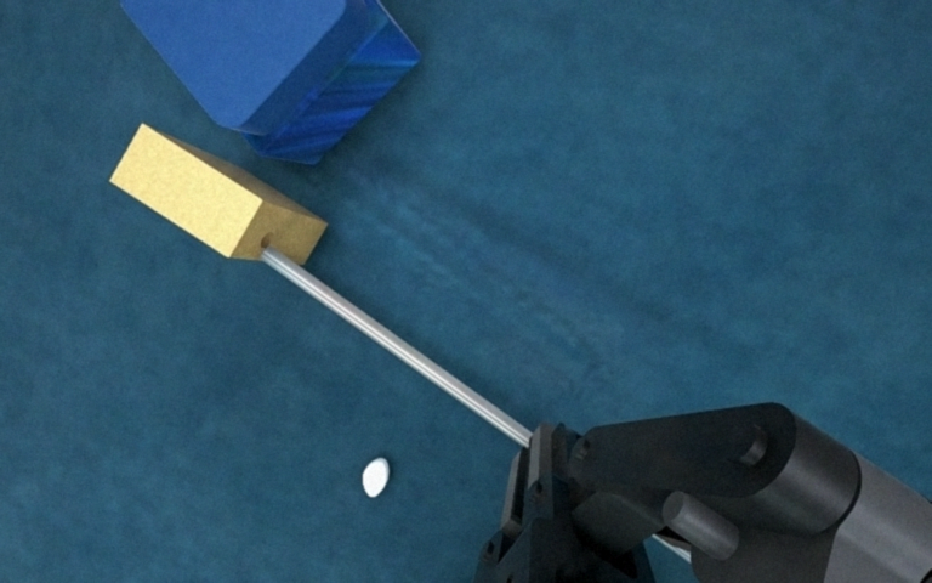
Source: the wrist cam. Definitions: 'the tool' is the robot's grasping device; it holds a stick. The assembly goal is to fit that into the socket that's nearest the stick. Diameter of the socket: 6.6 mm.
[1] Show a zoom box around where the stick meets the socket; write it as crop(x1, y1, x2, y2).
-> crop(230, 200, 360, 330)
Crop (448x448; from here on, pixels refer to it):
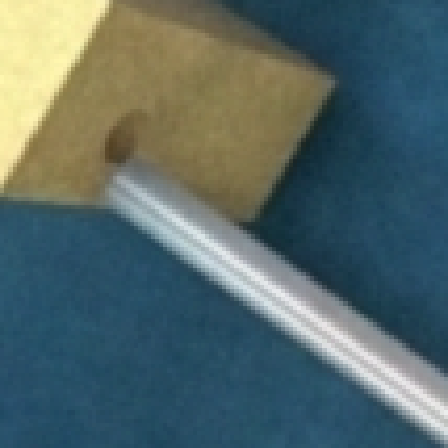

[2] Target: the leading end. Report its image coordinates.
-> (120,178)

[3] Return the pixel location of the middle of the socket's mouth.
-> (126,136)

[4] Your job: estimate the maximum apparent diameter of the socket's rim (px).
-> 64

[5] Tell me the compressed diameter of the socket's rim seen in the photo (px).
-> 30

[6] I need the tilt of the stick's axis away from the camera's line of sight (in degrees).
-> 61

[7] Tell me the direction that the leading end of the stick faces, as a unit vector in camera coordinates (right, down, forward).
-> [-0.82, -0.56, 0.12]

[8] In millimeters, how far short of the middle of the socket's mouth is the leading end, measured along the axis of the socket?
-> 2 mm

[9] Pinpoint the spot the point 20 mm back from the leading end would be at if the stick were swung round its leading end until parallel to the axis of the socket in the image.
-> (278,280)

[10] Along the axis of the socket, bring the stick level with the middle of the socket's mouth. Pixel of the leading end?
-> (104,168)

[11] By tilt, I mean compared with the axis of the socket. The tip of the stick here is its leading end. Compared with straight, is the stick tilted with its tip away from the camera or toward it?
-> It's tilted with its tip away from the camera.

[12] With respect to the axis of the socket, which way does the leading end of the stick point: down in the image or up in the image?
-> up

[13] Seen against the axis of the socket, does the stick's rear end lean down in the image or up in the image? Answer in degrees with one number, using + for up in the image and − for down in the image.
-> -3

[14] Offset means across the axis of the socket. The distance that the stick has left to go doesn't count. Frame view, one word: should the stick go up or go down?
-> up

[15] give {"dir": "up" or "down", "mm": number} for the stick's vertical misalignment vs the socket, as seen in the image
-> {"dir": "down", "mm": 4}
